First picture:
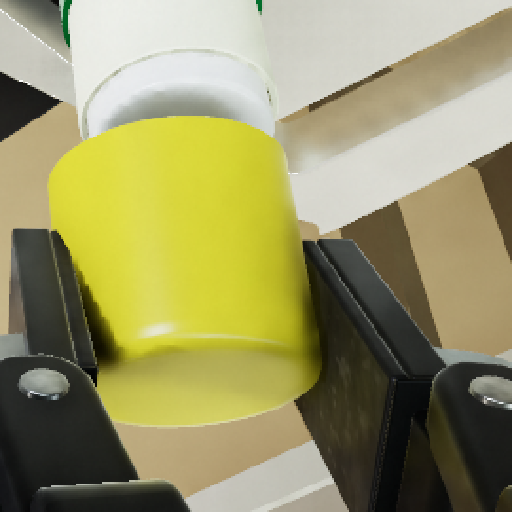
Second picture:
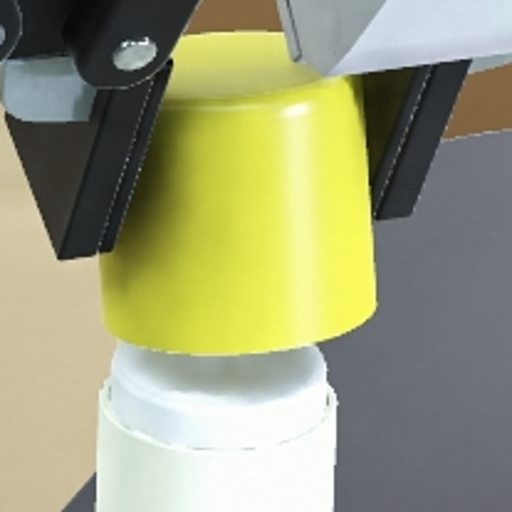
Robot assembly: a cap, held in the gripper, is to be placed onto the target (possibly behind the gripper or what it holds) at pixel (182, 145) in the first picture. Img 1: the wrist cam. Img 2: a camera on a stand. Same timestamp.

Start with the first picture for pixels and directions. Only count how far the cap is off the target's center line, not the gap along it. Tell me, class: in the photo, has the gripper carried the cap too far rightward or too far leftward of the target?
It has carried it too far leftward.
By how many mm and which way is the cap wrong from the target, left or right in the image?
2.8 mm left
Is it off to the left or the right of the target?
left
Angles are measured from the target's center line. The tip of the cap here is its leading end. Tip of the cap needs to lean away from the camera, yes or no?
Yes
